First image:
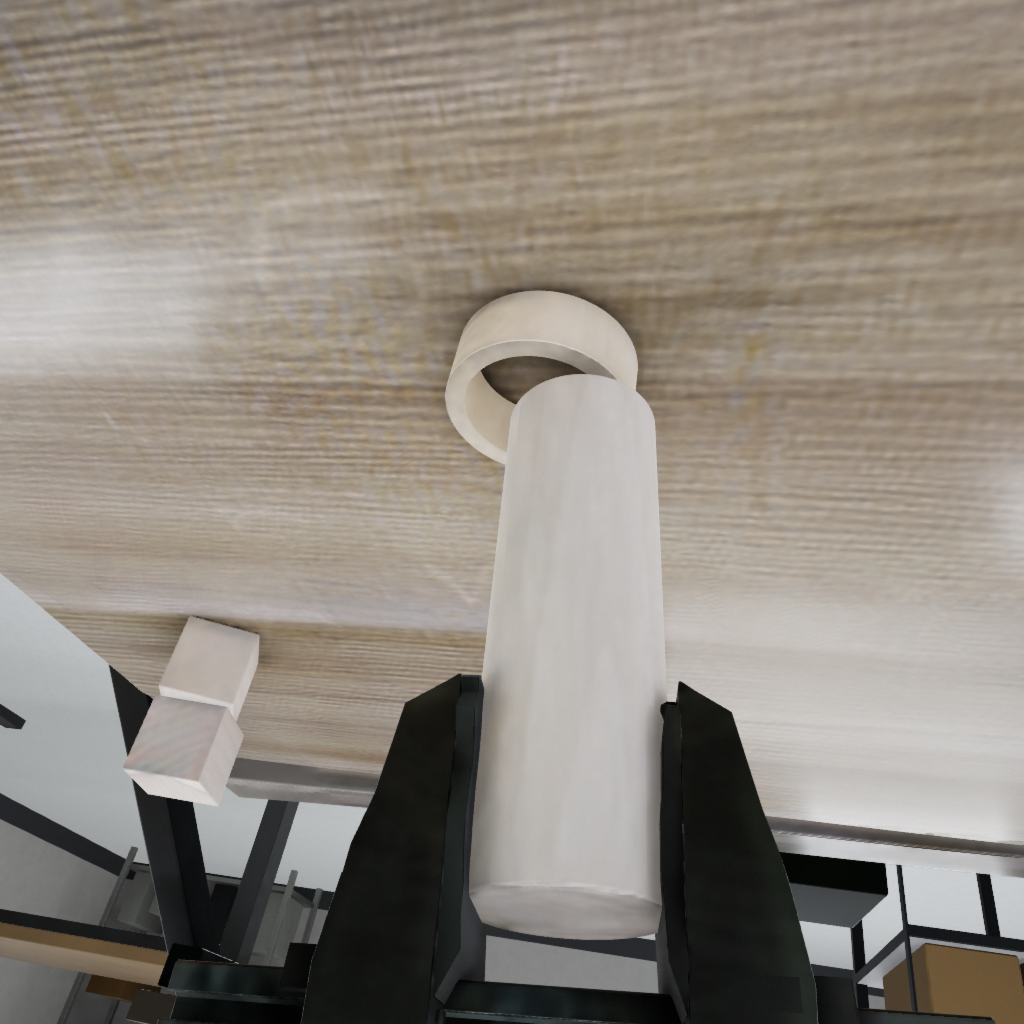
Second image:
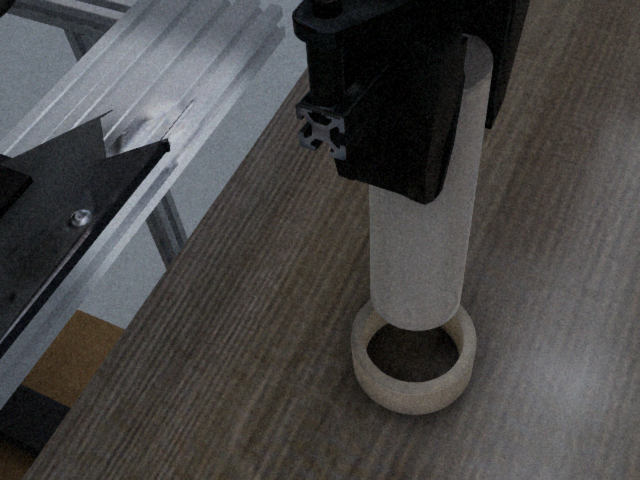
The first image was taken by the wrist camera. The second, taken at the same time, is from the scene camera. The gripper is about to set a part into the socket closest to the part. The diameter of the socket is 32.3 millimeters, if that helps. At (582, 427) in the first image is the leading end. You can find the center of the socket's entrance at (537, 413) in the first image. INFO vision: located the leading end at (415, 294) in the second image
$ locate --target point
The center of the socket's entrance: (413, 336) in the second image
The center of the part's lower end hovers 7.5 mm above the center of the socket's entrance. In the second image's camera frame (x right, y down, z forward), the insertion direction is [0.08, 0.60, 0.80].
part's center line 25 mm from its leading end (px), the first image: (578, 523)
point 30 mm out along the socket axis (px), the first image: (515, 524)
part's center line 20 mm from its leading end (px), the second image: (417, 255)
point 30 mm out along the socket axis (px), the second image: (415, 287)
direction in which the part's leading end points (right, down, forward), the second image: [0.06, 0.67, 0.74]
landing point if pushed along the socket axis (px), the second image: (414, 306)
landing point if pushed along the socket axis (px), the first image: (586, 401)
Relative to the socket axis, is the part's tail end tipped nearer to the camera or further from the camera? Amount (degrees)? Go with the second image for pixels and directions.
5° further
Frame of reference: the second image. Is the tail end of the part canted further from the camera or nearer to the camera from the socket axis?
further
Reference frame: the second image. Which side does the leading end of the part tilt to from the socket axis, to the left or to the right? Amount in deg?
0°
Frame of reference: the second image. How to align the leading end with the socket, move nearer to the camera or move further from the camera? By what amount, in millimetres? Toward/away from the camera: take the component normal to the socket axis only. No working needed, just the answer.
12 mm nearer
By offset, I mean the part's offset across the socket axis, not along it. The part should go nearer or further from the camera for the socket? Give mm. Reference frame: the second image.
Nearer, 12 mm.
